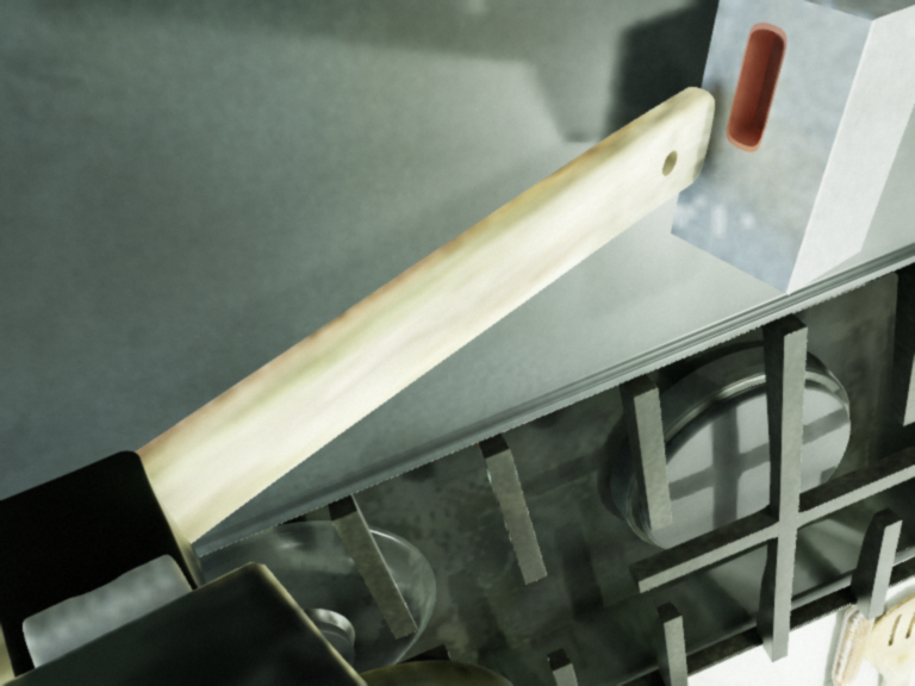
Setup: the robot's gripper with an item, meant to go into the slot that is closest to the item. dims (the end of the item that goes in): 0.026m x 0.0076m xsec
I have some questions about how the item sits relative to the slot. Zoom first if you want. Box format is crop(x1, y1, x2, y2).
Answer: crop(360, 0, 870, 510)
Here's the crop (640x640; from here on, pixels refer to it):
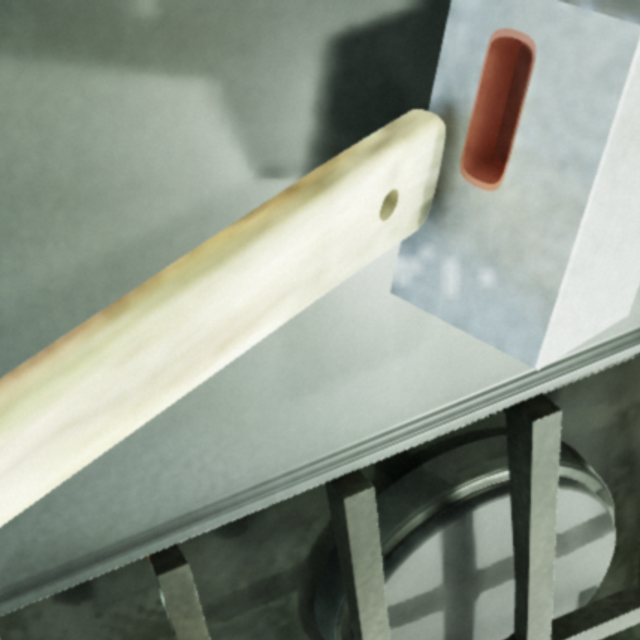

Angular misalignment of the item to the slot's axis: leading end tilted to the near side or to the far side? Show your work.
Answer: If it were straight, the item would be seen about 39° from end-on
It's seen about 34° from end-on
Its tail end leans 39 - 34 = 5° to the near side, so its leading end points to the far side
So: far side

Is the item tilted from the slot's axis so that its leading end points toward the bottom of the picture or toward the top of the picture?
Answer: up

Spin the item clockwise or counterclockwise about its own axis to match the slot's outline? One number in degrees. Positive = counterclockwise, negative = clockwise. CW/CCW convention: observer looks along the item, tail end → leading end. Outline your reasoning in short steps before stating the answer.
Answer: Across its leading end, its midline runs from [410, 158] to [442, 169]
Matched to the slot, that would run from [410, 158] to [442, 168]
So it's rolled about 1° clockwise
So: 1

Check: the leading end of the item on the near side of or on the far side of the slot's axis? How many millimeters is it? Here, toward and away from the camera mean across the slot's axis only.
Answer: 17.4 mm to the far side

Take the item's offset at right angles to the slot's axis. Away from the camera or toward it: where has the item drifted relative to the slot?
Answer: Away from it

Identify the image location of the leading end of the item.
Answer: [426, 163]

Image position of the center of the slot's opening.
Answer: [496, 112]

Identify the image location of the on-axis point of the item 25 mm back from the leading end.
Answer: [361, 210]

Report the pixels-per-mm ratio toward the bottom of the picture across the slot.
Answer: 5.4

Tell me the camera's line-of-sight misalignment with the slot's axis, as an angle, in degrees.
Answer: 36

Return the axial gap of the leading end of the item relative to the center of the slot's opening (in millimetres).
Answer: 2.0

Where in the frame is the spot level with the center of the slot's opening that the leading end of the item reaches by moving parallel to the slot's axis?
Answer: [432, 161]
